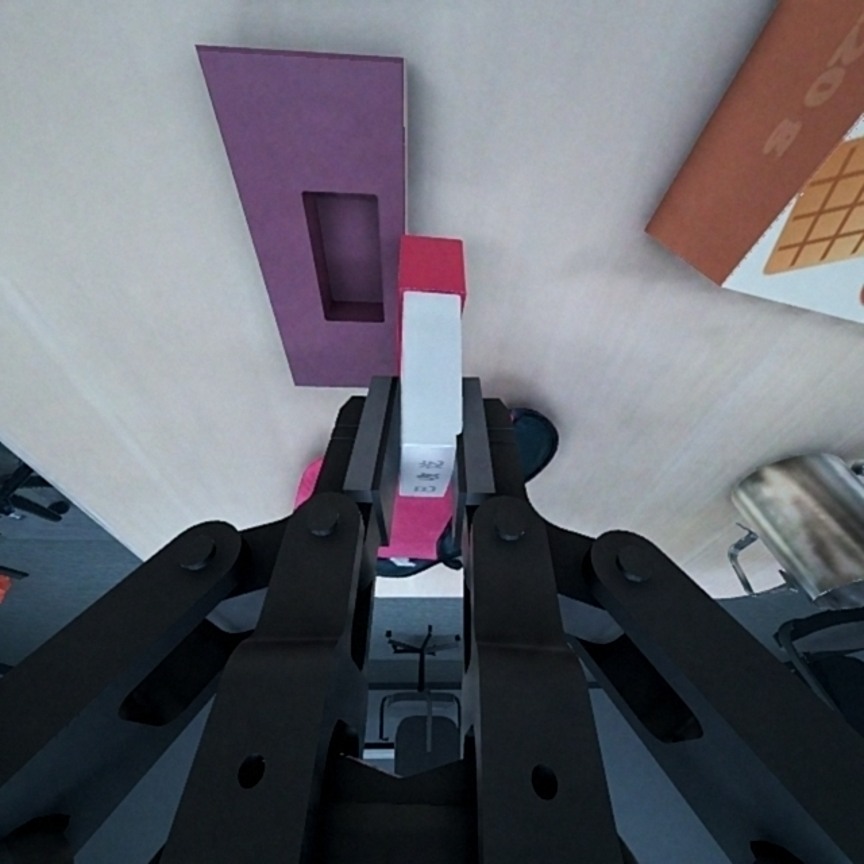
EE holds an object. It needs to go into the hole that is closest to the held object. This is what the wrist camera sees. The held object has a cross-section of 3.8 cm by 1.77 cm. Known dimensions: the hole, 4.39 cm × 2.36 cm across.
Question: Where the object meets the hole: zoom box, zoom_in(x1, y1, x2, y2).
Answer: zoom_in(250, 50, 720, 520)
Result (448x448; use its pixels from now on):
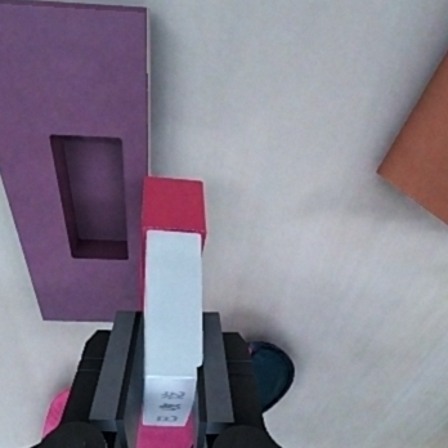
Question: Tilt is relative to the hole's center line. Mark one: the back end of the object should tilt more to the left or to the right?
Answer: left
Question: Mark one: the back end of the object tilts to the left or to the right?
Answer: right
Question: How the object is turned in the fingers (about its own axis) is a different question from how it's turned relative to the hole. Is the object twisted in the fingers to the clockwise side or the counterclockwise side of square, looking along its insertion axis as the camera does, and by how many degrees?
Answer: the clockwise side, 6 degrees
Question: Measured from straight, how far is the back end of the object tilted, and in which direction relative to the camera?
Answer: 15°, away from the camera
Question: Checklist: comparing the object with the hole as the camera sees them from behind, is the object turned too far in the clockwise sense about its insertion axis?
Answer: Yes
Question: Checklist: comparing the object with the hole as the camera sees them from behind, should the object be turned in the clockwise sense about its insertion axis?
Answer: No
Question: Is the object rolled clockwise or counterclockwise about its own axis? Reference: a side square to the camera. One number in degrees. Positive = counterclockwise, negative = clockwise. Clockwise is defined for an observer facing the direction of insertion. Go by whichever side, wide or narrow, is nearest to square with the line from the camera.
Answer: -5
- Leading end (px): (169, 229)
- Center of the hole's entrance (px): (93, 205)
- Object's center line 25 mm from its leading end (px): (168, 285)
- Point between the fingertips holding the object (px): (167, 353)
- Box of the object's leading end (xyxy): [142, 175, 203, 270]
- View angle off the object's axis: 40 degrees
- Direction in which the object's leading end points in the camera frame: [0.00, -0.88, 0.48]
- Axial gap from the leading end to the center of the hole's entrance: 1.58 cm
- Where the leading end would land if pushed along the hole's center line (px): (168, 211)
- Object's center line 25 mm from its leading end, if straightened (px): (169, 267)
